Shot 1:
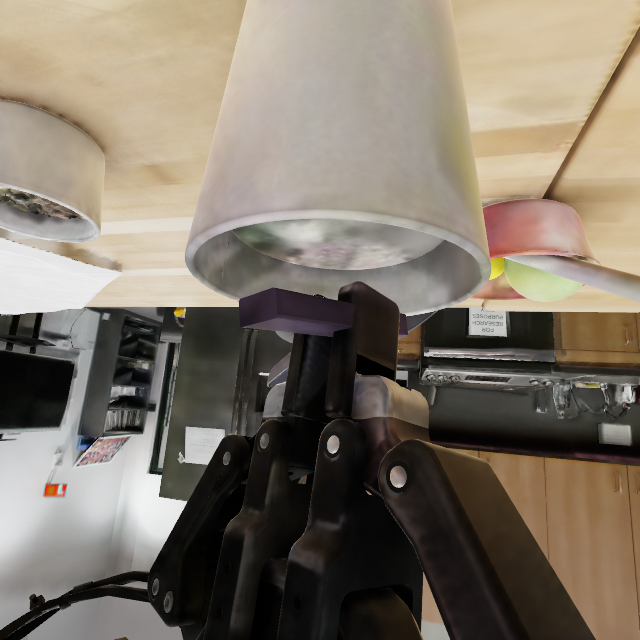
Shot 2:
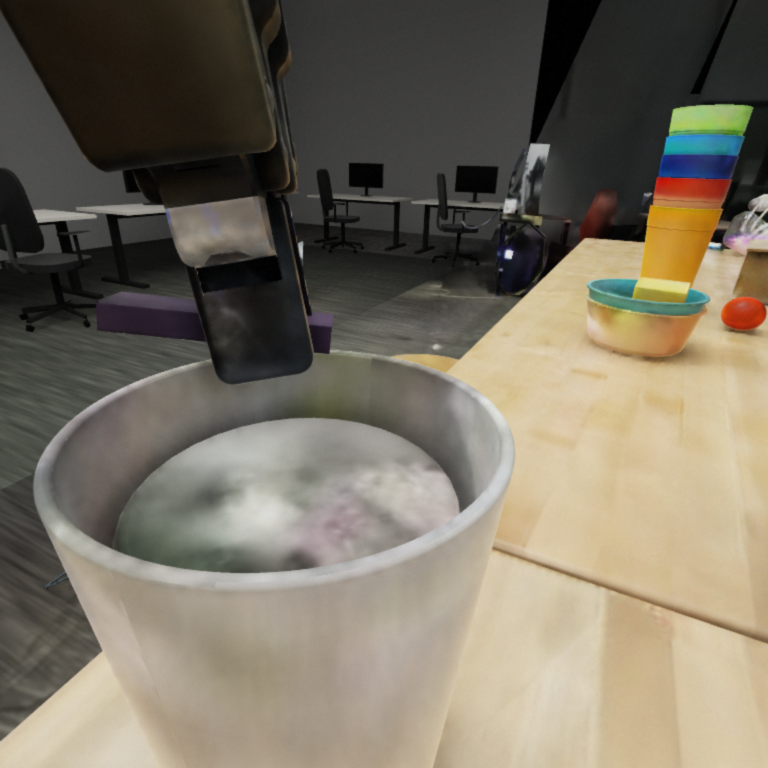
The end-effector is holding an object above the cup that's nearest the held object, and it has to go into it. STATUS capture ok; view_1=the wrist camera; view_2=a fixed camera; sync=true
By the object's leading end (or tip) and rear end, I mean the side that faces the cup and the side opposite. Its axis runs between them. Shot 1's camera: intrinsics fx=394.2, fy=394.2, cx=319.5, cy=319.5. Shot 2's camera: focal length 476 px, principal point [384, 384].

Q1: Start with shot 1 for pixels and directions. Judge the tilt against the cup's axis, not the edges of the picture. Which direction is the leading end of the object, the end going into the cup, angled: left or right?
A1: left
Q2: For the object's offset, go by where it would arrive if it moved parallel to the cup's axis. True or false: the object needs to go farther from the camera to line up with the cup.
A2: True
